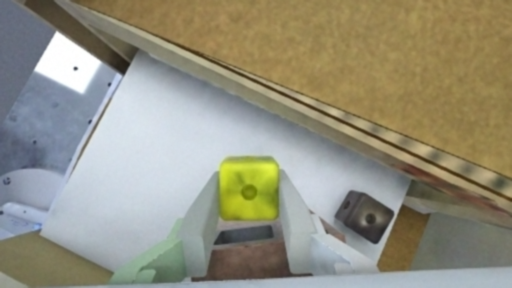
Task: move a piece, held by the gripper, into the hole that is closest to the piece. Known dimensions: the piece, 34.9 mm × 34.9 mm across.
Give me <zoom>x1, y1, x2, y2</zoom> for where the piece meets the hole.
<zoom>170, 110, 330, 270</zoom>
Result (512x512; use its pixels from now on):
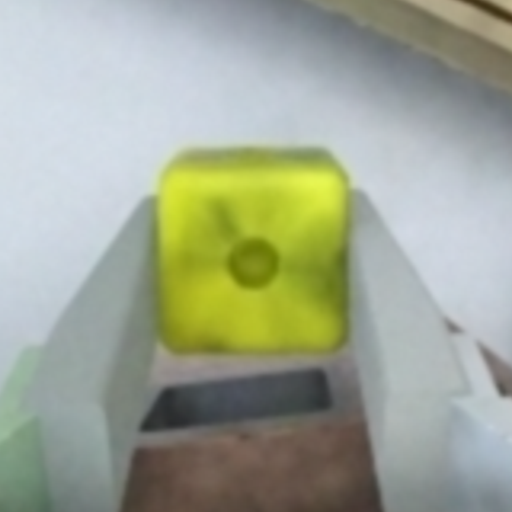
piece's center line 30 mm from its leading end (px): x=253, y=179
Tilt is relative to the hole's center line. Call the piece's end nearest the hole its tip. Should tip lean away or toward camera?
toward
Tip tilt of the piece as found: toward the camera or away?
As found, the tip is tilted 11° away from the camera.
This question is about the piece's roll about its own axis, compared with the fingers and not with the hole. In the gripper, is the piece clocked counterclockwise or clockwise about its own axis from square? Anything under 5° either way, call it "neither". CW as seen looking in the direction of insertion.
neither
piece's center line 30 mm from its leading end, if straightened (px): x=236, y=178
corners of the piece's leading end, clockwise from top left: x=176, y=300, x=328, y=299, x=346, y=357, x=160, y=359
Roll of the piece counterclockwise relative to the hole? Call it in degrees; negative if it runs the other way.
2
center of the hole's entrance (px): x=239, y=397
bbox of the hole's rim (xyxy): [135, 367, 334, 434]
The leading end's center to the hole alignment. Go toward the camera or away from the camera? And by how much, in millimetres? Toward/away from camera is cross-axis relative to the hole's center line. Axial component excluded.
Unclear from this view: probably between 5 mm toward and 7 mm away. I'd look again from closer, or from another side.
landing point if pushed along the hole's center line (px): x=261, y=399
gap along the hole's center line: 14 mm
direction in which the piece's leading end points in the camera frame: [-0.01, 1.00, 0.08]
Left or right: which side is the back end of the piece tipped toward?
Right
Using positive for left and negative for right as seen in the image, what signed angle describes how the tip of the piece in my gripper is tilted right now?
6°
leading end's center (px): x=253, y=326
